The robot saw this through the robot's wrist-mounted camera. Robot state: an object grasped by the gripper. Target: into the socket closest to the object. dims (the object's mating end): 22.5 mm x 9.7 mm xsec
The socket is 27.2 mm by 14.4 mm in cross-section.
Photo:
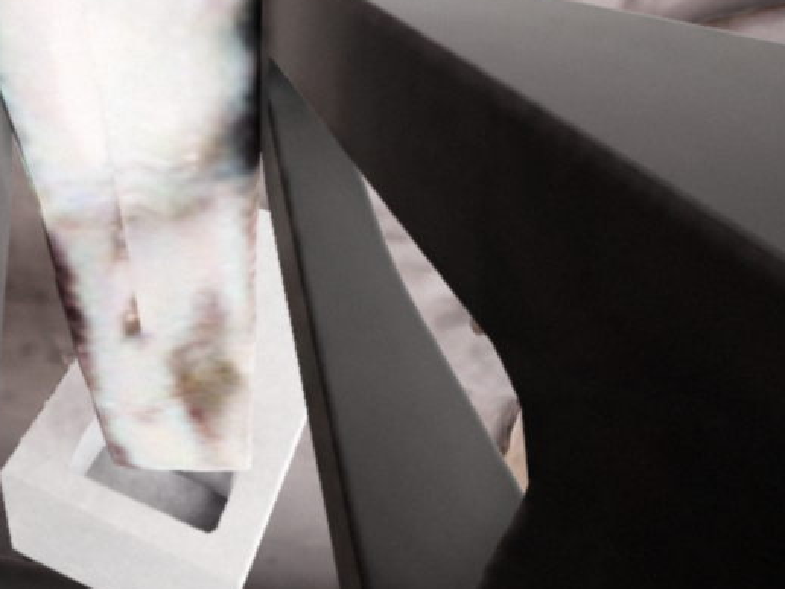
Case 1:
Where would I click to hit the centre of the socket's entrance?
(155, 463)
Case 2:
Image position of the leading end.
(182, 446)
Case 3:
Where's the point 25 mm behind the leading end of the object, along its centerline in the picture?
(169, 359)
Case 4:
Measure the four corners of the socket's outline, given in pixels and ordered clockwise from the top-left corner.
(105, 397), (245, 460), (212, 538), (63, 467)
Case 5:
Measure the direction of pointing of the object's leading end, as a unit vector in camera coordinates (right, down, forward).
[0.03, 0.73, 0.68]
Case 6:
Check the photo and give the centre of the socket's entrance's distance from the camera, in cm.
14.7 cm
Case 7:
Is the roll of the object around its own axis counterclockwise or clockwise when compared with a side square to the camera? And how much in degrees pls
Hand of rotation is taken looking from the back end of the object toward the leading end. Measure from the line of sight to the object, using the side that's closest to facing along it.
14° clockwise
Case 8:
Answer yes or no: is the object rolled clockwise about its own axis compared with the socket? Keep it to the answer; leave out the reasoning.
No
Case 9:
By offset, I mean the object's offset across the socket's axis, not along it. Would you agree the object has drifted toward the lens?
Yes
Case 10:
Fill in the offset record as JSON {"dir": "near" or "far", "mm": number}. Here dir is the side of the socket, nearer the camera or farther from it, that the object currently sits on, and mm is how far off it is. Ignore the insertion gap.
{"dir": "near", "mm": 2}
